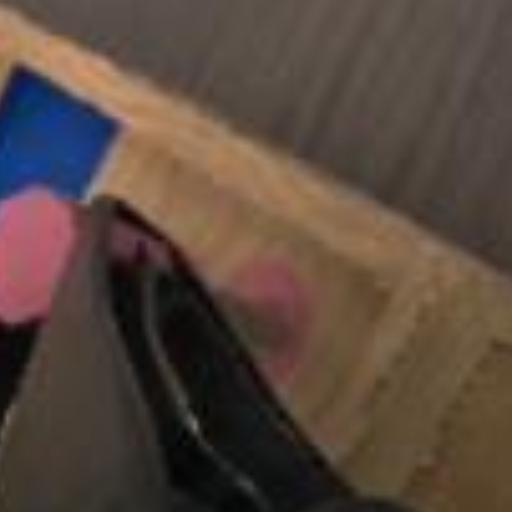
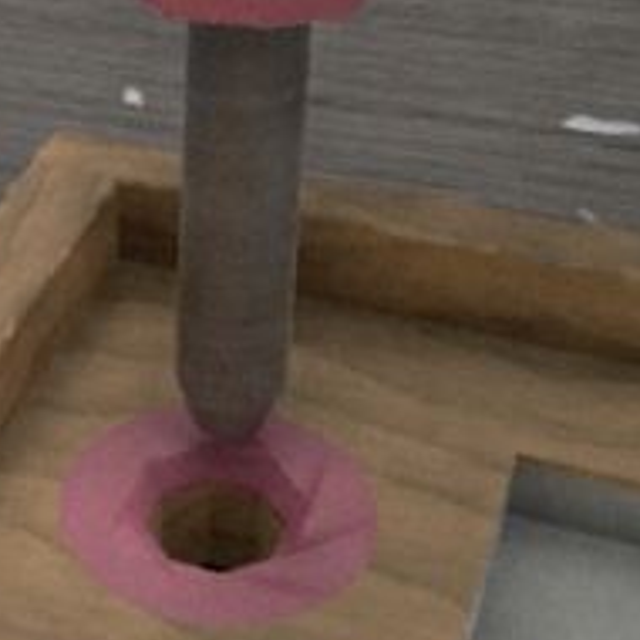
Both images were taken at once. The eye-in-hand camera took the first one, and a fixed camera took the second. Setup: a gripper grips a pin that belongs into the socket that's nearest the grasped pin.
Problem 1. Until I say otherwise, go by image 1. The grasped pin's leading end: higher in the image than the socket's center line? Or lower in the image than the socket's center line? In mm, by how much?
lower, 0.4 mm
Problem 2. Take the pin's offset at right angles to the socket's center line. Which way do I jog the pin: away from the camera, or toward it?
away
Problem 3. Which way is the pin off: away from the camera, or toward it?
toward
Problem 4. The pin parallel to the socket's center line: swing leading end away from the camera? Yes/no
no
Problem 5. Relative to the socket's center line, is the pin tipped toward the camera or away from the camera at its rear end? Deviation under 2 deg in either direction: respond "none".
toward
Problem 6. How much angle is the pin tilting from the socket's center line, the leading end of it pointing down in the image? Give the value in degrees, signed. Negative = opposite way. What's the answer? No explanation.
0
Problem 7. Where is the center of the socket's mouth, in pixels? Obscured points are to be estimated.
[254, 326]
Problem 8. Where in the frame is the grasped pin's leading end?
[278, 336]
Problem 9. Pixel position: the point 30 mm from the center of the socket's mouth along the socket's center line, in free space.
[120, 281]
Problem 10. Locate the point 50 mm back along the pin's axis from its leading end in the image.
[77, 272]
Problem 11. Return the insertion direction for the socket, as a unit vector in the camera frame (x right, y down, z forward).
[0.71, 0.23, 0.67]
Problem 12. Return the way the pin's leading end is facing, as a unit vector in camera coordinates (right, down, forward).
[0.58, 0.19, 0.79]
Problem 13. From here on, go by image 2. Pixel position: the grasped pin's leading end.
[228, 422]
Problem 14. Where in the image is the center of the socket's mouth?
[216, 507]
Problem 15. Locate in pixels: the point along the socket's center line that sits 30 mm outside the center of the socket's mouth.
[230, 138]
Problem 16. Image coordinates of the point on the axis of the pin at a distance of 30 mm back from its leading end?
[249, 22]
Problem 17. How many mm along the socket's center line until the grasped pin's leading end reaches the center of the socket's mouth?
1.8 mm
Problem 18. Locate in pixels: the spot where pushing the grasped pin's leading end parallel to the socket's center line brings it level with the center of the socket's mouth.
[227, 441]
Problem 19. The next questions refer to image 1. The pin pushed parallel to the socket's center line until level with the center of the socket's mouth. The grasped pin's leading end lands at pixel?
[286, 338]
